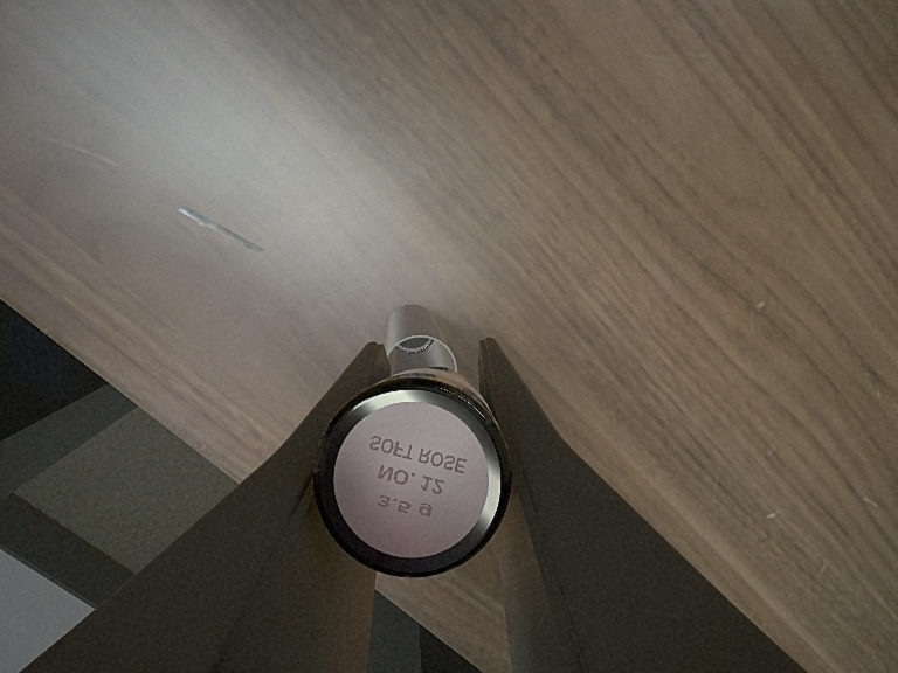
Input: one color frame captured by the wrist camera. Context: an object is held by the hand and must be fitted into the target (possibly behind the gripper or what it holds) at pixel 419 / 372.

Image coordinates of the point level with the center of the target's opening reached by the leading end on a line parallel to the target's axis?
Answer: [430, 376]
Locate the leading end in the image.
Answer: [437, 403]
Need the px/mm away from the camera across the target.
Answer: 3.8
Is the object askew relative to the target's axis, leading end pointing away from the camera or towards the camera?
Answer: Away
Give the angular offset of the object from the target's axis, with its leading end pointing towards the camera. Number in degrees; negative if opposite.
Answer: -14
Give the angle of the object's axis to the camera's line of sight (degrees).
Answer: 7
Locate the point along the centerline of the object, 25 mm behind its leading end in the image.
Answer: [431, 421]
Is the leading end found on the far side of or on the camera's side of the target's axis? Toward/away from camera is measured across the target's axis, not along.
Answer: Far side
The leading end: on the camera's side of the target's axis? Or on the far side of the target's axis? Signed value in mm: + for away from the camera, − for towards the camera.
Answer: +1.6
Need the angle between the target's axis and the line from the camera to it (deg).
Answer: 16
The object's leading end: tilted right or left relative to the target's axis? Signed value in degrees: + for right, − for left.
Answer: +4
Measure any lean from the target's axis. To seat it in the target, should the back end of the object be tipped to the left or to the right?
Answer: right
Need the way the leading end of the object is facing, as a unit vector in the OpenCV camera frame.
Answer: [0.02, 0.02, 1.00]
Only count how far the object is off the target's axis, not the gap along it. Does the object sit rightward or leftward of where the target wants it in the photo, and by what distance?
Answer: Rightward, 2.4 mm
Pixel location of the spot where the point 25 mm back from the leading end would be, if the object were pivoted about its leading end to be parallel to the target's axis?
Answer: [450, 455]
